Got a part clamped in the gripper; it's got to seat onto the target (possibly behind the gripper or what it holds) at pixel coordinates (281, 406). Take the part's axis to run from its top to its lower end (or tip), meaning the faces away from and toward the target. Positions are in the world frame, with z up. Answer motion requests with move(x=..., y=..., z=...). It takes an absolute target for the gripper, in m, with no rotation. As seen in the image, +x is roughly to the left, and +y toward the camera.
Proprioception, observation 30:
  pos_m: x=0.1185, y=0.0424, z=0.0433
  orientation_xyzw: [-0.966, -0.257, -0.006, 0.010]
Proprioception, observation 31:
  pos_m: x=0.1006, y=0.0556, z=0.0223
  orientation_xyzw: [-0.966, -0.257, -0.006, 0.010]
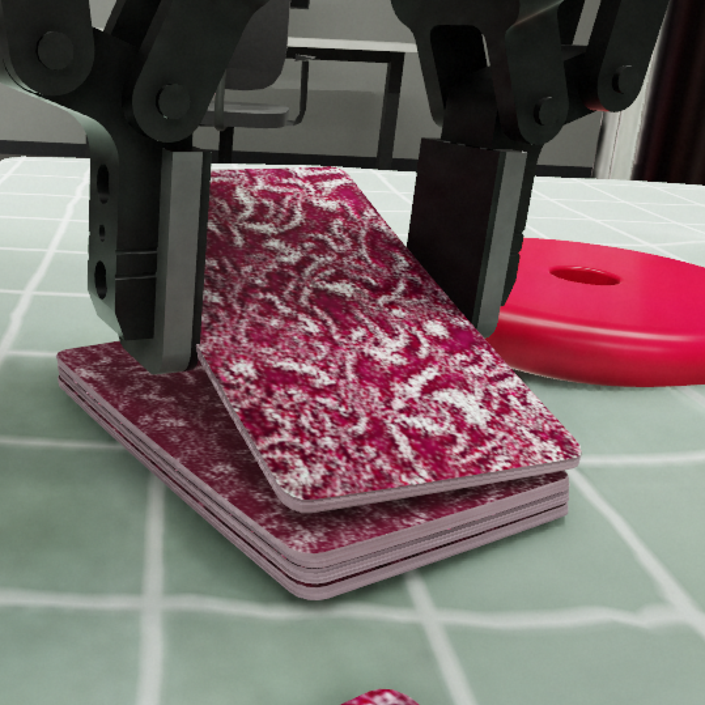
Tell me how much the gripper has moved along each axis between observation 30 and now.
x=-0.0179, y=0.0132, z=-0.0210
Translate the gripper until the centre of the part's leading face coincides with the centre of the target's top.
move(x=0.1059, y=0.0586, z=0.0037)
